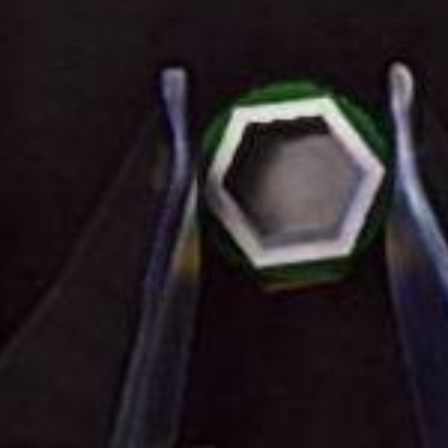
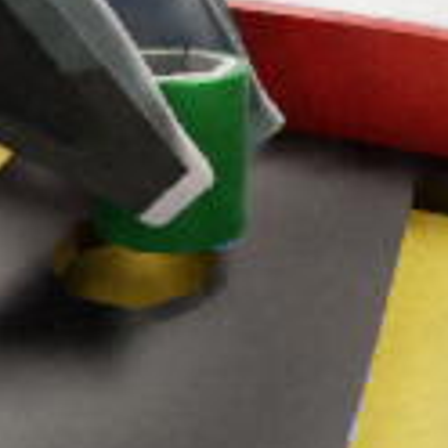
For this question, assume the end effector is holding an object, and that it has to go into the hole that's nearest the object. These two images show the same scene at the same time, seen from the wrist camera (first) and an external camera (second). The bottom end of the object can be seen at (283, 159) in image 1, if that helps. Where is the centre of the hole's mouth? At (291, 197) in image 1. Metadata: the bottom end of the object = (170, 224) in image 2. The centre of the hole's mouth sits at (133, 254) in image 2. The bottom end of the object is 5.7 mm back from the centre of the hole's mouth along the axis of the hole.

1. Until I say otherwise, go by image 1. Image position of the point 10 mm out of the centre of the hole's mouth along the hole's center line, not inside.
(308, 200)

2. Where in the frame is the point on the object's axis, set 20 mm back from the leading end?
(290, 178)

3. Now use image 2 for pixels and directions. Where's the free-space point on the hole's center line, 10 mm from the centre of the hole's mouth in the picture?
(132, 198)

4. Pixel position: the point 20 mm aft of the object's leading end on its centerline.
(169, 91)

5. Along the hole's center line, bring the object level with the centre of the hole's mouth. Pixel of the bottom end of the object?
(170, 256)

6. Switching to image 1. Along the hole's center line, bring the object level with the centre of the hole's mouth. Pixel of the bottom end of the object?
(275, 159)

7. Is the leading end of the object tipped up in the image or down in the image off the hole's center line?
up

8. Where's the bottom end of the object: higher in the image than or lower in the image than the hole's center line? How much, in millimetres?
higher, 5.0 mm

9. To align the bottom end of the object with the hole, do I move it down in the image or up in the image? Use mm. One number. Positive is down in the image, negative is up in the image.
5.0

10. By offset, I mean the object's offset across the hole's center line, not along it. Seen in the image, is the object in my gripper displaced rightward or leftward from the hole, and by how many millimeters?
Leftward, 2.2 mm

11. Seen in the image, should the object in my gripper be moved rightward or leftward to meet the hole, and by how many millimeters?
Rightward, 2.2 mm

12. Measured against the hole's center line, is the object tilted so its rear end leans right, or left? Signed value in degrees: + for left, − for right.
9

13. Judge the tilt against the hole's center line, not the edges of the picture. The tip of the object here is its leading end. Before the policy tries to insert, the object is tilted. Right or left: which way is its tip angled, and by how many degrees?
Right, 9 degrees
